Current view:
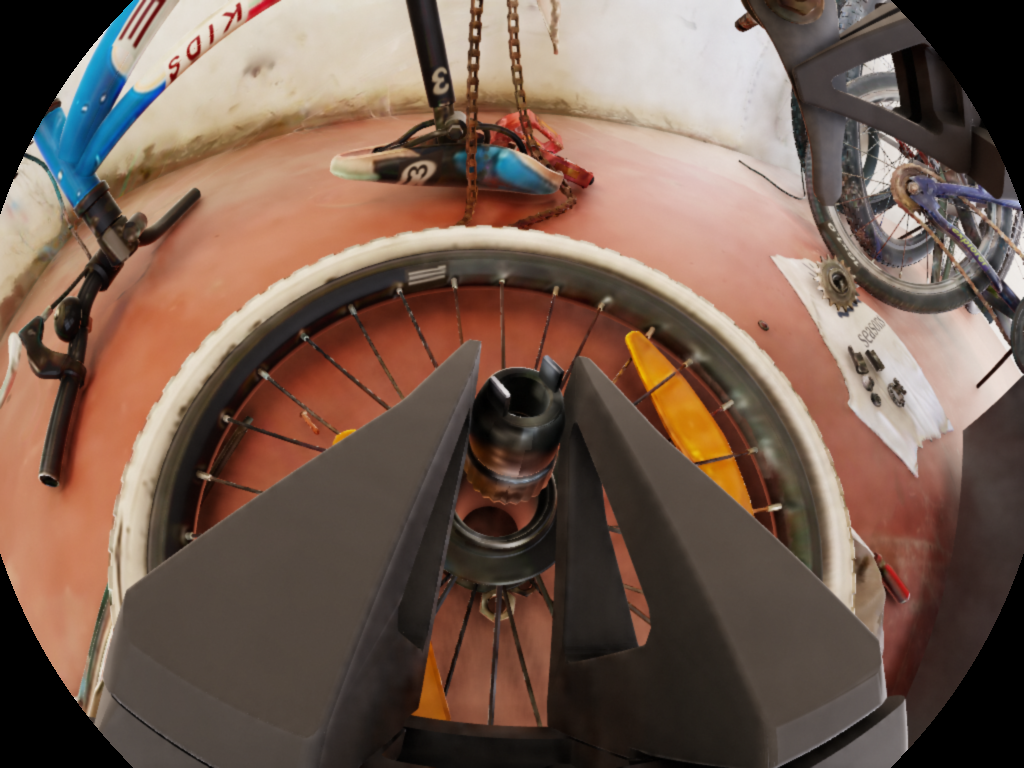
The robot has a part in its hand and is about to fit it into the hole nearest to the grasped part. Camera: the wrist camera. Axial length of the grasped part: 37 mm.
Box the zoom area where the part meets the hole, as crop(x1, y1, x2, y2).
crop(350, 270, 660, 580)
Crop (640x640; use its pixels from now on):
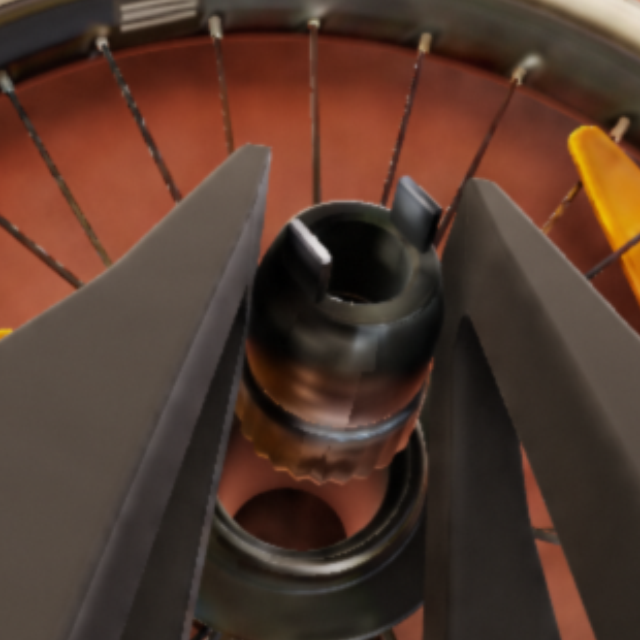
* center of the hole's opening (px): (303, 451)
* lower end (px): (323, 412)
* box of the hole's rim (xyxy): [190, 352, 414, 560]
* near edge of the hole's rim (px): (281, 559)
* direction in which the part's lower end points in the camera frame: [-0.13, 0.69, 0.72]
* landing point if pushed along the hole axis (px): (314, 453)
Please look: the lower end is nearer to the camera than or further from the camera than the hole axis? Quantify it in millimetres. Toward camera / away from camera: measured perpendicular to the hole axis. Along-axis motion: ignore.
0.0 mm
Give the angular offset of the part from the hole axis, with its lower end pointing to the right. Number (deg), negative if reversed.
-0.6
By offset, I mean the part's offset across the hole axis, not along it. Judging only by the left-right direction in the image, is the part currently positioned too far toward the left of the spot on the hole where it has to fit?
No
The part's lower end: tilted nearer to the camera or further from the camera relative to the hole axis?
nearer
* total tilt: 8.0 degrees
